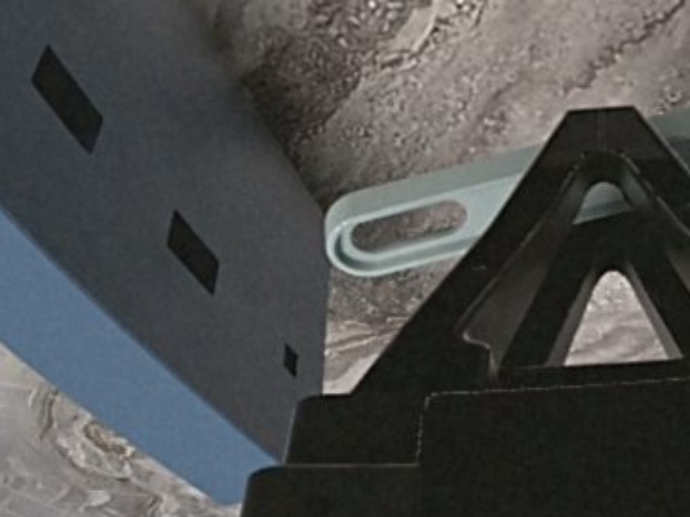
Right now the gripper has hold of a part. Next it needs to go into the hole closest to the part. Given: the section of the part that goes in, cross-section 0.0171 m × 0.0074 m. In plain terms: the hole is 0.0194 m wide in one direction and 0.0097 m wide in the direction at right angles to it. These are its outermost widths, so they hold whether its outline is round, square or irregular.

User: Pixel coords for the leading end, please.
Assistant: (328, 245)
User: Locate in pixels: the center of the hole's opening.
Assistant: (194, 253)
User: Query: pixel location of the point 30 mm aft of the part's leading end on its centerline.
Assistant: (477, 206)
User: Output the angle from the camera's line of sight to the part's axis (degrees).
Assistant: 76.7°
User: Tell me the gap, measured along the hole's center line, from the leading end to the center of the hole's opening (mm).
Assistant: 32 mm
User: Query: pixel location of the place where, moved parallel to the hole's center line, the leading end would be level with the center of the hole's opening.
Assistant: (190, 275)
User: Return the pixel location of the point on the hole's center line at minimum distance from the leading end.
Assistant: (329, 222)
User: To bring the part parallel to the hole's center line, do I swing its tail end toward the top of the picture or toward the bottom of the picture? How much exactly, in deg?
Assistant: Down, 1.8°
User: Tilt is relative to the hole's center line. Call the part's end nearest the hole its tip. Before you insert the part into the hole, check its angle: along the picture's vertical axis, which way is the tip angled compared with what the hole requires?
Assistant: Down
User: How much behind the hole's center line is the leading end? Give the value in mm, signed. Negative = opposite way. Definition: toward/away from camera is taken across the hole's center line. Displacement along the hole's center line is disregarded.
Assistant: -4
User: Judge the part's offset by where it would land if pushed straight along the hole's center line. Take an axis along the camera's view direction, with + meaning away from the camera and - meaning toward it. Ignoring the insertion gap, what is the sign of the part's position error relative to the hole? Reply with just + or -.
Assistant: -
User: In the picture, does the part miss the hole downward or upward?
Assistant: It misses downward in the picture.
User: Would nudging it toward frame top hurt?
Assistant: No
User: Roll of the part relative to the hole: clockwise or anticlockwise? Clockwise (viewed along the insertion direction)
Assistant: Clockwise
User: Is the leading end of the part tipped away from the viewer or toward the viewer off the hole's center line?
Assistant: Toward
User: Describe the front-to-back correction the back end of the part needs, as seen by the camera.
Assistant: Leaning toward the camera
